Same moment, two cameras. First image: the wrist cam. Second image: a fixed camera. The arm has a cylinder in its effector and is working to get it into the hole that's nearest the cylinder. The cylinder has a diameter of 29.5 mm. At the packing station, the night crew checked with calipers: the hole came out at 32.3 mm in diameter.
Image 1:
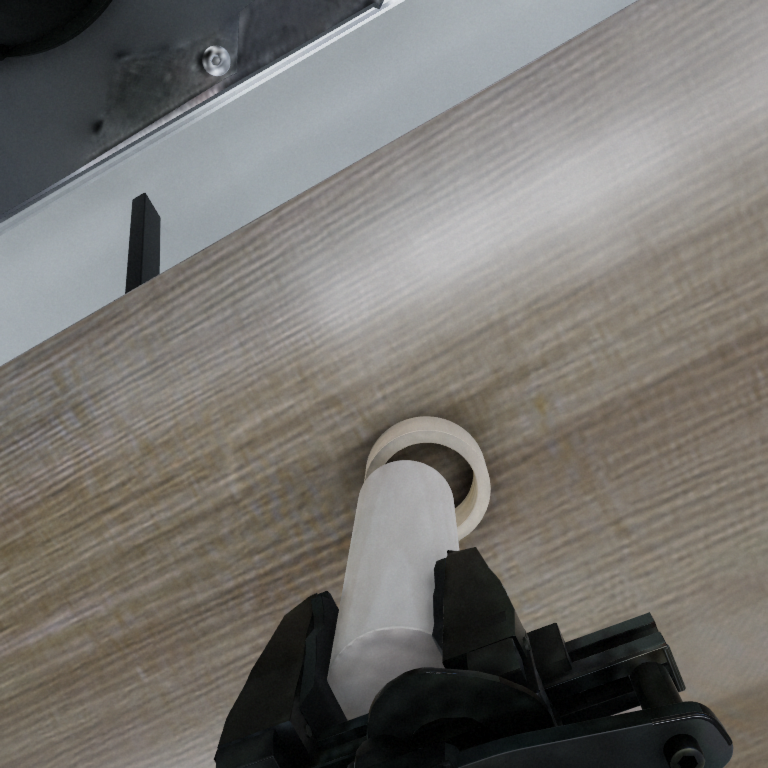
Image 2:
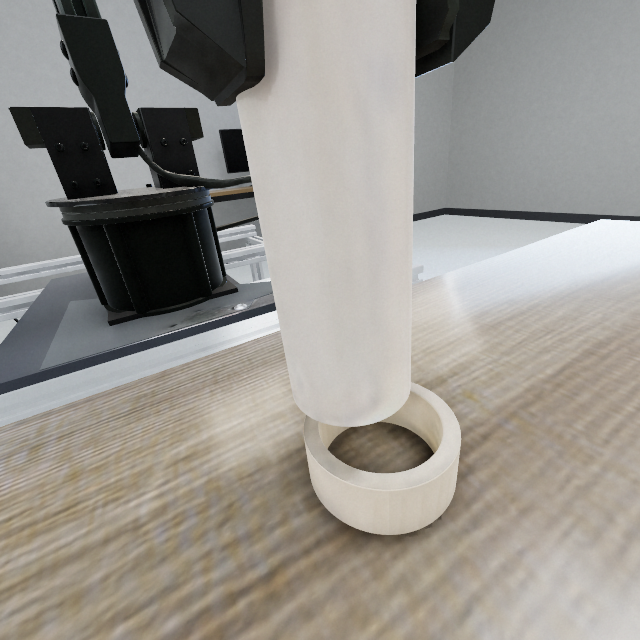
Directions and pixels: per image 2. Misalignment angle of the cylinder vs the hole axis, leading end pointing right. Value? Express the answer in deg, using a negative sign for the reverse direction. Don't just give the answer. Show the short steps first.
Leading end at (350, 384)
50 mm back along its center line: (330, 168)
If it were straight, that would be at (334, 168)
The difference has a component of 3.3 px left
At about 5.37 px/mm, that's 3.3 / 5.37 = 0.6 mm
Its tail end leans asin(0.6 / 50) = 1° that way, so its leading end points right
Final answer: 1
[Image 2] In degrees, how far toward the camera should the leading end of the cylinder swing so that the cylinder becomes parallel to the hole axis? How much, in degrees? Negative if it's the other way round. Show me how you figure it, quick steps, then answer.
If it were straight, the cylinder would be seen about 53° from end-on
It's seen about 52° from end-on
Its tail end leans 53 - 52 = 1° toward the camera, so its leading end points away from the camera
Final answer: 1
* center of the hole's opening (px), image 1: (427, 490)
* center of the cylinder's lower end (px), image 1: (405, 504)
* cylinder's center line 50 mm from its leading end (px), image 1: (403, 586)
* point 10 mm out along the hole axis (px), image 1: (427, 502)
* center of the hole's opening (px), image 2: (378, 420)
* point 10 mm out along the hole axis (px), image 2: (377, 390)
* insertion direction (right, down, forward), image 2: [0.10, 0.90, 0.42]
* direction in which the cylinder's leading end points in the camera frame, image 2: [0.11, 0.89, 0.44]
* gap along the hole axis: 12.5 mm
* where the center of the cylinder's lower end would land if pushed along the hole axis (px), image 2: (353, 422)
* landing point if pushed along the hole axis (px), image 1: (405, 489)
